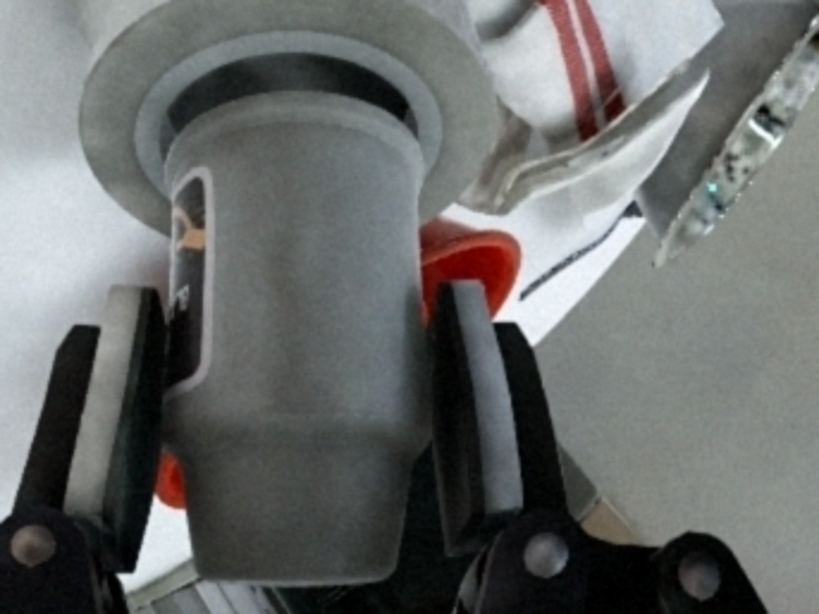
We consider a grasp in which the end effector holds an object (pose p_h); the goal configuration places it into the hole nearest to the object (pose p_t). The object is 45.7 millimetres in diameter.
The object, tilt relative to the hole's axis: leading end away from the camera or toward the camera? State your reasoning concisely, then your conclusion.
Leading end at (294, 168)
50 mm back along its center line: (299, 446)
If it were straight, that would be at (300, 438)
The difference has a component of 9.4 px away from the camera
At about 2.17 px/mm, that's 9.4 / 2.17 = 4.3 mm
Its rear end leans asin(4.3 / 50) = 5° that way, so its leading end points toward the camera
Answer: Toward
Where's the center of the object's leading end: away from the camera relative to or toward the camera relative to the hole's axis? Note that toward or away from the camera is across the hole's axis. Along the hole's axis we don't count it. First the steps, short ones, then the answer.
Leading end at (294, 168), hole at (289, 149)
Gap along the axis ≈ 2.2 mm
Pushed straight in, it lands at (293, 158)
Its miss has a component of 9.6 px away from the camera
Scale that way ≈ 3.66 px/mm
Offset = 9.6 / 3.66 = 2.6 mm
Answer: Away
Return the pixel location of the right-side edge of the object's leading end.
(420, 162)
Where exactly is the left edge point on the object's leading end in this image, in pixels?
(167, 171)
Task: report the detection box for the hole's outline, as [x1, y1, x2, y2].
[159, 52, 417, 224]
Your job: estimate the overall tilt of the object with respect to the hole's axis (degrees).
5
